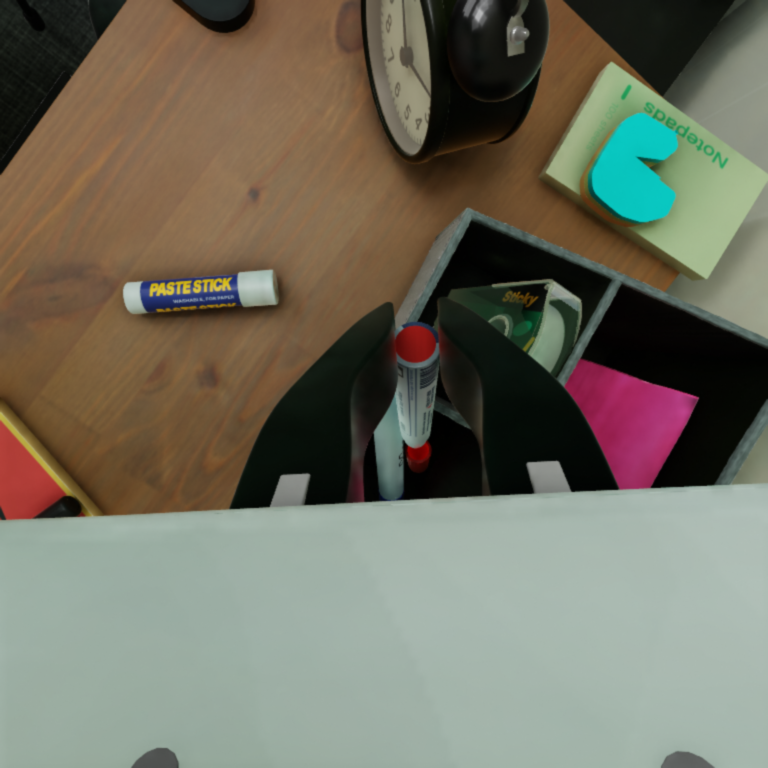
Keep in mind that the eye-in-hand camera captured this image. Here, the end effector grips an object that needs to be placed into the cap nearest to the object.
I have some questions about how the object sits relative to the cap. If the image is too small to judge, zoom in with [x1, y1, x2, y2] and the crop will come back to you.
[360, 390, 460, 490]
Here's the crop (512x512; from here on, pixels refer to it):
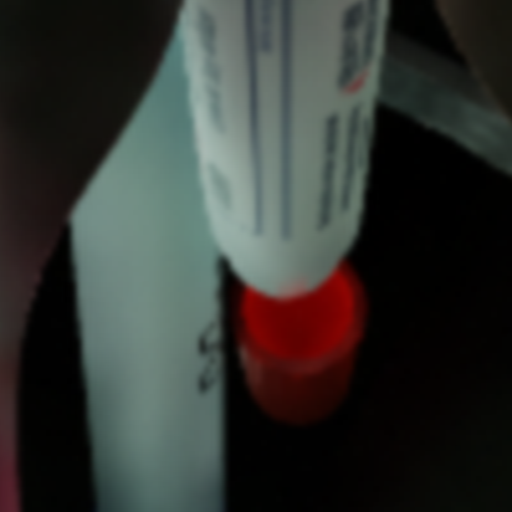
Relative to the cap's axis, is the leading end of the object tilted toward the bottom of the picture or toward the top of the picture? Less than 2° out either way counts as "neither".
neither
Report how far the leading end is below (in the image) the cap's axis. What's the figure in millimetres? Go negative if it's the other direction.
-0.4
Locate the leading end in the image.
(283, 286)
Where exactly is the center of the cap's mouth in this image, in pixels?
(297, 306)
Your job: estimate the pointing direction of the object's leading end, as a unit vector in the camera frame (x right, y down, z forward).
[0.06, 0.38, 0.92]
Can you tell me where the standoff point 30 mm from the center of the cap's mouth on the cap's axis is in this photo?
(297, 232)
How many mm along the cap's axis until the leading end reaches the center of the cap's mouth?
Can't tell exactly from nearly end-on: probably 0 to 21 mm. A look from the side would help.
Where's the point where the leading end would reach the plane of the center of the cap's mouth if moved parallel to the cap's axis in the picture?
(284, 303)
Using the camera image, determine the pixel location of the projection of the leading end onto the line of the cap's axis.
(297, 289)
